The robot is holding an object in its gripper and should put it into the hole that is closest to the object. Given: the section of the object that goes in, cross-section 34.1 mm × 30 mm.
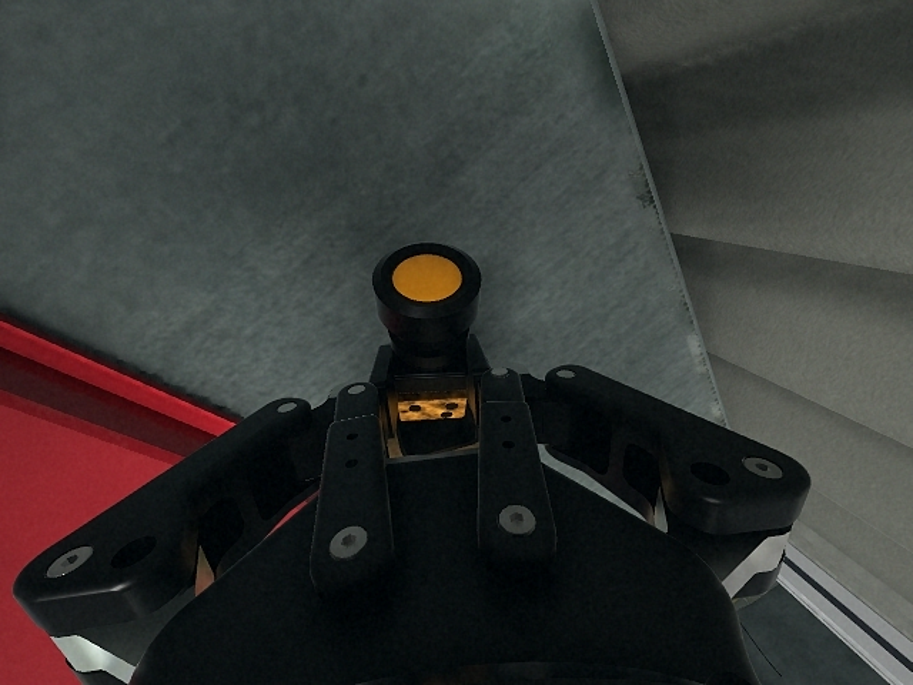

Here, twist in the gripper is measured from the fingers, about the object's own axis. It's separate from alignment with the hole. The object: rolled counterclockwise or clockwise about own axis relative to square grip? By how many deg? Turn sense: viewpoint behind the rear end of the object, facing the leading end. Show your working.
Across its leading end, its midline runs from x=400, y=388 to x=461, y=385
Square in the fingers, that would run from x=400, y=389 to x=461, y=384
So it's rolled about 2° clockwise
So: 2° clockwise
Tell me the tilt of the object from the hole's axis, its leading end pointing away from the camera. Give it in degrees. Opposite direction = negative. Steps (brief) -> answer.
If it were straight, the object would be seen about 42° from end-on
It's seen about 29° from end-on
Its rear end leans 42 - 29 = 13° towards the camera, so its leading end points away from the camera
So: 13
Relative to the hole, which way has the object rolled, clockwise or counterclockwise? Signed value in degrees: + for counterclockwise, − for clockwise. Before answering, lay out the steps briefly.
Across its leading end, its midline runs from x=400, y=388 to x=461, y=385
Matched to the hole, that would run from x=401, y=394 to x=459, y=379
So it's rolled about 13° clockwise
So: -13
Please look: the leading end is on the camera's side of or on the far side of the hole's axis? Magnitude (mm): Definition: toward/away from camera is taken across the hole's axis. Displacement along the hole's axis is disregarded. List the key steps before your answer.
Leading end at x=431, y=386, hole at x=433, y=415
Gap along the axis ≈ 14.9 mm
Pushed straight in, it lands at x=432, y=407
Its miss has a component of 8.6 px away from the camera
Scale that way ≈ 1.65 px/mm
Offset = 8.6 / 1.65 = 5.2 mm
So: 5.2 mm to the far side
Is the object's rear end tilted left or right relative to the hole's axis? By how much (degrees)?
1° right
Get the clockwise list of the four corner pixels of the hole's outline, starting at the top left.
x=390, y=394, x=454, y=379, x=480, y=438, x=406, y=459
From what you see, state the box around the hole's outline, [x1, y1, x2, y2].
[390, 379, 480, 459]
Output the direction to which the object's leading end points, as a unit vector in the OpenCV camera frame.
[-0.04, 0.59, 0.81]
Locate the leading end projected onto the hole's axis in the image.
x=431, y=395
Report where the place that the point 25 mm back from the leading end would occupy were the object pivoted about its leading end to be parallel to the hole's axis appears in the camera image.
x=428, y=346
